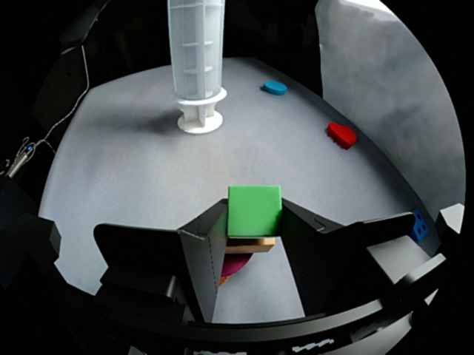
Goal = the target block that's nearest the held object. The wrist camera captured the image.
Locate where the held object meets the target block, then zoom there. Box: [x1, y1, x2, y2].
[140, 80, 360, 300]
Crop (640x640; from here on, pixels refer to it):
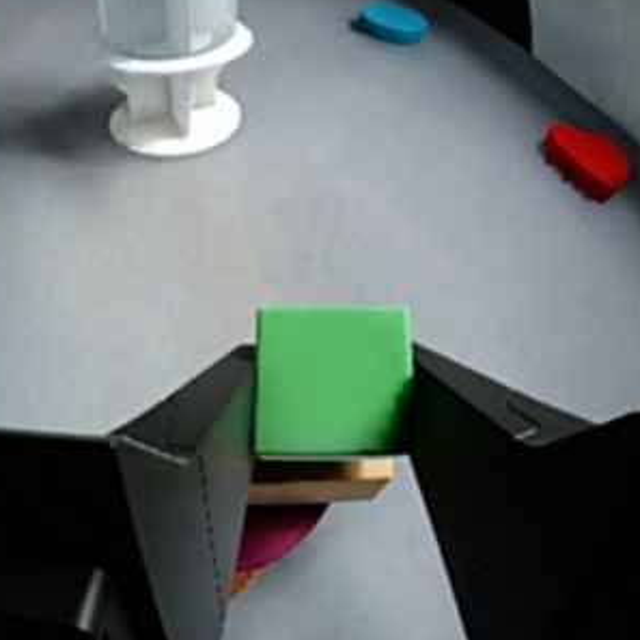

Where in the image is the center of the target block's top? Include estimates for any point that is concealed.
[271, 439]

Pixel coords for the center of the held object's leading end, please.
[325, 399]

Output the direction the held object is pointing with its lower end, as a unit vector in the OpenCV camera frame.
[0.02, 0.36, 0.93]

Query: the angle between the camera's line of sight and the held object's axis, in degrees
9°

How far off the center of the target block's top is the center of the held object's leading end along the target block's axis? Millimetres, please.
9.0 mm

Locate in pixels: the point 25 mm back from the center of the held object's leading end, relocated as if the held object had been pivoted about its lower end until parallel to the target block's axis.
[342, 342]

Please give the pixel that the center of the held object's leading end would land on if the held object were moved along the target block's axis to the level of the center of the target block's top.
[320, 415]

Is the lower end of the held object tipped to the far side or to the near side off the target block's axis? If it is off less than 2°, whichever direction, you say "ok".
Far side

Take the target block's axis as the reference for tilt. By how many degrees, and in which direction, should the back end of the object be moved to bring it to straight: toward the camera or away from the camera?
18°, away from the camera

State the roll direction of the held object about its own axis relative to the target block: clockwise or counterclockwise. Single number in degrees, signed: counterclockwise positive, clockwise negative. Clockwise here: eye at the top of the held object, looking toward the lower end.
-2

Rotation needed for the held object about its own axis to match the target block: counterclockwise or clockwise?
Counterclockwise

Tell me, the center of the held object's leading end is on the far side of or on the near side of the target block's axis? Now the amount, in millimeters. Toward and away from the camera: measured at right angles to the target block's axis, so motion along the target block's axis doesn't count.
Far side, 9.1 mm

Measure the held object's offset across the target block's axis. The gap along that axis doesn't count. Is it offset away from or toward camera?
Away

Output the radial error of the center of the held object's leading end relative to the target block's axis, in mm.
13.6 mm
